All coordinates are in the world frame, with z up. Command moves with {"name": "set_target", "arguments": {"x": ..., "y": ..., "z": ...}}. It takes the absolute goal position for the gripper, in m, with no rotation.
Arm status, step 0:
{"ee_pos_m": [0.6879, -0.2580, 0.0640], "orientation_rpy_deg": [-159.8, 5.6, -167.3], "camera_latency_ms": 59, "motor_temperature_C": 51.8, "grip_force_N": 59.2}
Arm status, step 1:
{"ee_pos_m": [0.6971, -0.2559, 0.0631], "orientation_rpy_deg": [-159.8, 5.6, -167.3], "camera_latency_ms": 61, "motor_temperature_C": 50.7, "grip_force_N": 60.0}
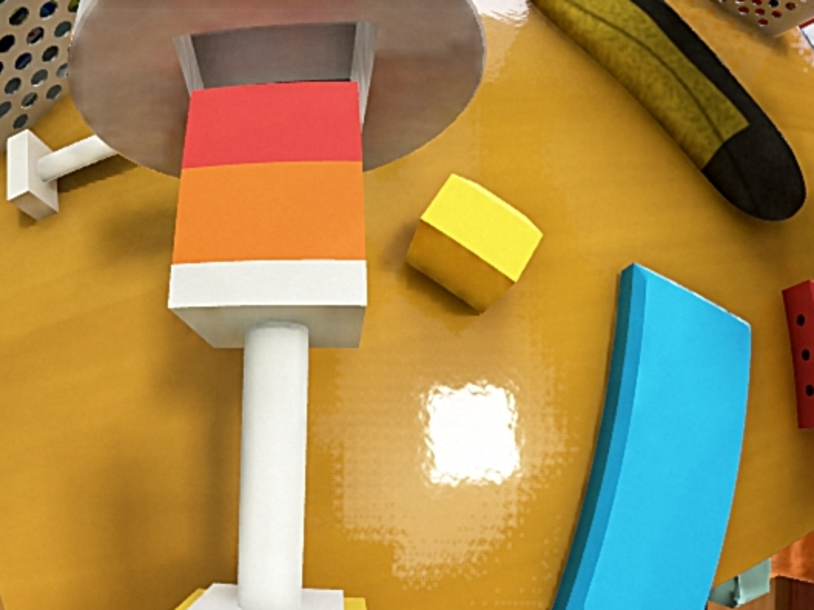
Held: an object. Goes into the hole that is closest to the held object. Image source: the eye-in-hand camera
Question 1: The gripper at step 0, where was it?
[0.6879, -0.2580, 0.0640]
